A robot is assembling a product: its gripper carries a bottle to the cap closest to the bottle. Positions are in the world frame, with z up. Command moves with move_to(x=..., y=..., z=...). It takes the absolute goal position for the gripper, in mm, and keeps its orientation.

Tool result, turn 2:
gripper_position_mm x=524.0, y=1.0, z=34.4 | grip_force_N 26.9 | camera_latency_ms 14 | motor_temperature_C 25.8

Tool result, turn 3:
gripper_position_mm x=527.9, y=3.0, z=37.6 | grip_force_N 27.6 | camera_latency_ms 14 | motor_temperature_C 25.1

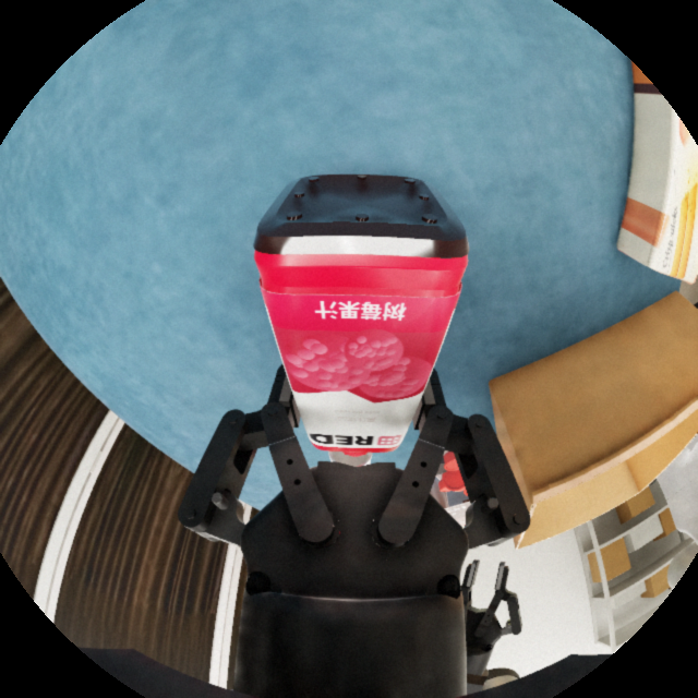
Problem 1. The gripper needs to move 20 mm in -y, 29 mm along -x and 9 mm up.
move_to(x=498.9, y=-17.0, z=46.6)
